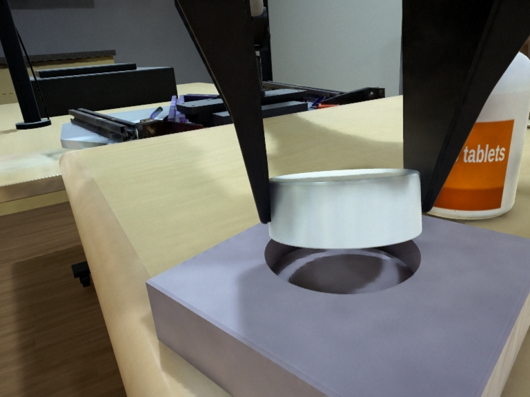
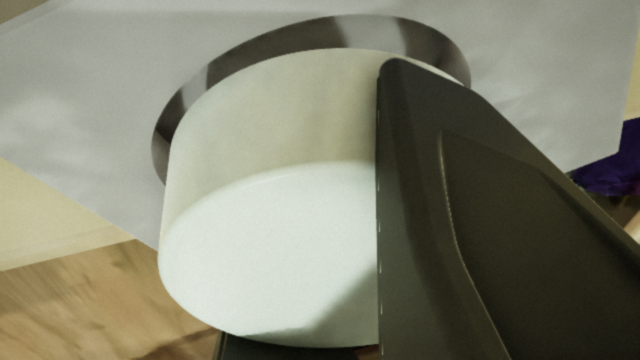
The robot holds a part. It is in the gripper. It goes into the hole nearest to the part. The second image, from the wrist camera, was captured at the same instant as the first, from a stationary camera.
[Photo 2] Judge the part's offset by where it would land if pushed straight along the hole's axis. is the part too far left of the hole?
no
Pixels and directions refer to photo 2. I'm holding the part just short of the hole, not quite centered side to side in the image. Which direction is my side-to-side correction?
Leftward.
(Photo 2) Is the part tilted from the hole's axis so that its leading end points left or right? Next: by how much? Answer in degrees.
right, 11°
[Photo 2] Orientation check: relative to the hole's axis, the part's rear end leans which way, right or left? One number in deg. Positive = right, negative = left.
-11
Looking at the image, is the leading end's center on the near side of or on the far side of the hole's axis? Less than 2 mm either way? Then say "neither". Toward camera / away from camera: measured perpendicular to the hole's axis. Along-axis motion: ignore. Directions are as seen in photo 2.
neither
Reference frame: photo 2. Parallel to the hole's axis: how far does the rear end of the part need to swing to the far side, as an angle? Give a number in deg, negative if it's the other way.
9
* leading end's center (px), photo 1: [342, 230]
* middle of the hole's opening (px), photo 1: [339, 249]
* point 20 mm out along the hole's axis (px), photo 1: [339, 188]
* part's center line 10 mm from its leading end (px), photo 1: [341, 197]
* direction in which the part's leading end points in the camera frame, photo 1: [0.07, 0.99, 0.12]
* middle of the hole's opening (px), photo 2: [316, 135]
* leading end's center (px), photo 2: [332, 169]
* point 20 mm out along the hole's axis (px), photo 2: [355, 258]
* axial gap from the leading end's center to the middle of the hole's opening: 6.5 mm
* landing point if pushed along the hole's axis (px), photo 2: [321, 132]
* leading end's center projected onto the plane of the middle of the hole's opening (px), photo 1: [342, 249]
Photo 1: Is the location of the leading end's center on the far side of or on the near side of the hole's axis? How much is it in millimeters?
near side, 0.2 mm
